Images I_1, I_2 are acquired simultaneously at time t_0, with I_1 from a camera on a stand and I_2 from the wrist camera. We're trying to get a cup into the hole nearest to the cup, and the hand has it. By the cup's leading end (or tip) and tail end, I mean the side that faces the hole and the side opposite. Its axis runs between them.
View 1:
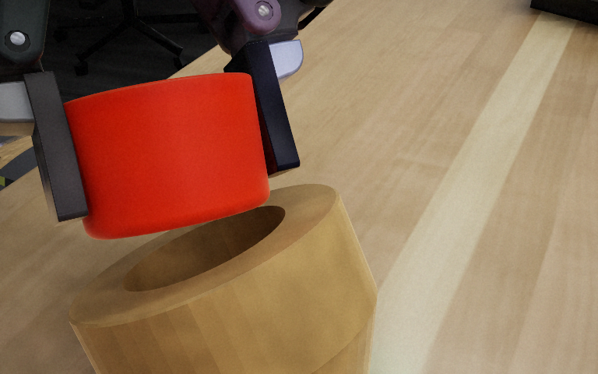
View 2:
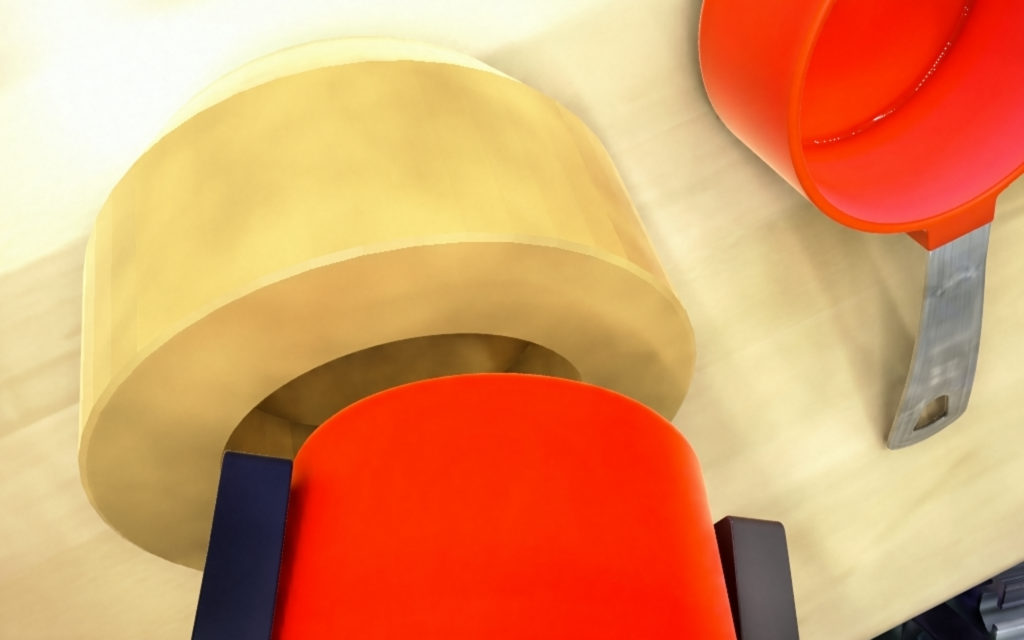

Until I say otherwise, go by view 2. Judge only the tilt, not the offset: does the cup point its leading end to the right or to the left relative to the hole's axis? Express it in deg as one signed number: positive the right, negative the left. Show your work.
Leading end at [496, 475]
20 mm back along its center line: [496, 632]
If it were straight, that would be at [540, 627]
The difference has a component of 43.7 px to the left
At about 8.81 px/mm, that's 43.7 / 8.81 = 5.0 mm
Its tail end leans asin(5.0 / 20) = 14° that way, so its leading end points to the right
Answer: 14
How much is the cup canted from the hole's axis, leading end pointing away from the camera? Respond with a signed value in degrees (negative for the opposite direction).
2
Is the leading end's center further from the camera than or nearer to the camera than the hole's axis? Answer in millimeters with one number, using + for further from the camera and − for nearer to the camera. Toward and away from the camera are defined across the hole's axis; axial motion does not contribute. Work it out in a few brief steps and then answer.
View 2: leading end at [496, 475], hole at [412, 448]
View 1: leading end at [182, 220], hole at [204, 245]
Let g be the gap along the axis, d the offset away from view 2's camera, and s the offset to the right in view 2
s ≈ 10.0 mm
In view 2 it looks 5.8 mm out along the axis: 0.87 g + 0.49 d - 0.02 s = 5.8
In view 1 it looks -2.6 mm across the axis (right is positive): -0.57 d - 0.82 s = -2.6
Solving: g = 12.4 mm, d = -9.8 mm
Answer: -9.8
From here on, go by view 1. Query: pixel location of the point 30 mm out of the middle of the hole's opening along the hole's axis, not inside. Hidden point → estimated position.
[161, 154]
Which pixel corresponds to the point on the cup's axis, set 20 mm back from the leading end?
[166, 148]
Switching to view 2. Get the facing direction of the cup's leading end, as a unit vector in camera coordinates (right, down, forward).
[-0.01, -0.79, 0.62]
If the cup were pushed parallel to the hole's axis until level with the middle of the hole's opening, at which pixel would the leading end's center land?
[473, 394]
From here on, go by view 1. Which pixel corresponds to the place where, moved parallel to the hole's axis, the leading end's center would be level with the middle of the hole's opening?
[200, 260]
